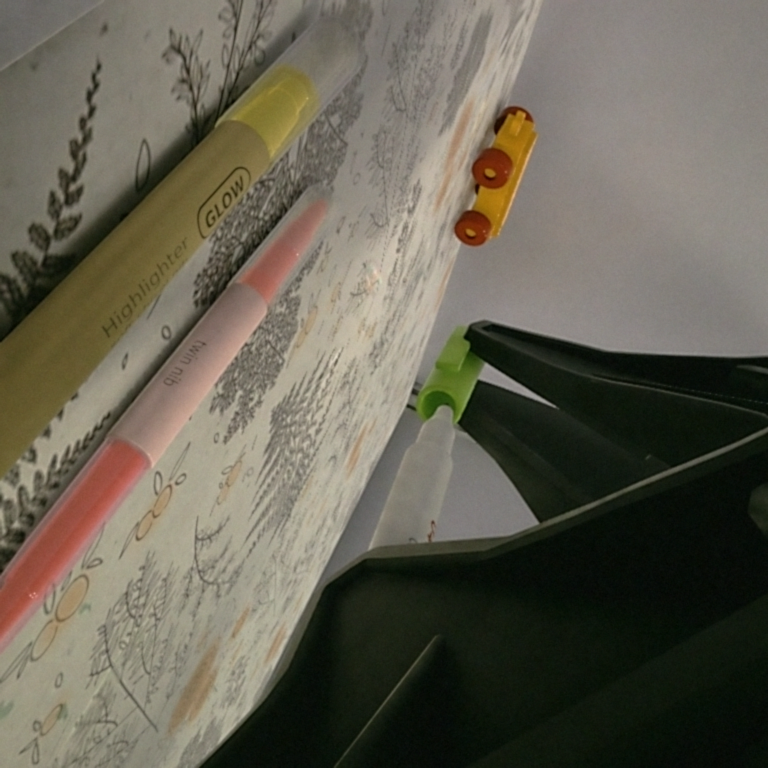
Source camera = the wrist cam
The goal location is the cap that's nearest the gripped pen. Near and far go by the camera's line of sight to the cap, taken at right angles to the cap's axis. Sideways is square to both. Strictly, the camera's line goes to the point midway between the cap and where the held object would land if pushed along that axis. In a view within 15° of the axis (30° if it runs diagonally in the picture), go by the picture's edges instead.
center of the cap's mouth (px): [438, 407]
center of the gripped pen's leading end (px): [447, 403]
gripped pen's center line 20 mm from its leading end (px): [431, 452]
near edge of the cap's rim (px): [446, 392]
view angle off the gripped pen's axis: 32°
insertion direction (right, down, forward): [0.26, -0.36, 0.90]
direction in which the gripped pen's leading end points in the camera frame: [0.24, -0.48, 0.84]
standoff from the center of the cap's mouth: 2.8 mm
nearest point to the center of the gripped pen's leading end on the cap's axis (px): [436, 411]
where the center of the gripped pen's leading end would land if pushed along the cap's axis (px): [449, 399]

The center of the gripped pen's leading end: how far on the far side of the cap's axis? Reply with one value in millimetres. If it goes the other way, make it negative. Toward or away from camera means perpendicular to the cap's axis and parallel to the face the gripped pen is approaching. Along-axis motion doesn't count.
-3.1

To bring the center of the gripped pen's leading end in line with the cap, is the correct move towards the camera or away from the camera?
away

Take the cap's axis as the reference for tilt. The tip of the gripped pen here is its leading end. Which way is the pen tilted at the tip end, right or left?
Left

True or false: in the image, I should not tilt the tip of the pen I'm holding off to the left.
True

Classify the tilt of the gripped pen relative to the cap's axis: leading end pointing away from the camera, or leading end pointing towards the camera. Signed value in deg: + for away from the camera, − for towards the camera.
-7

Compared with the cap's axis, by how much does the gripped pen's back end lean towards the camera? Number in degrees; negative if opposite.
-7
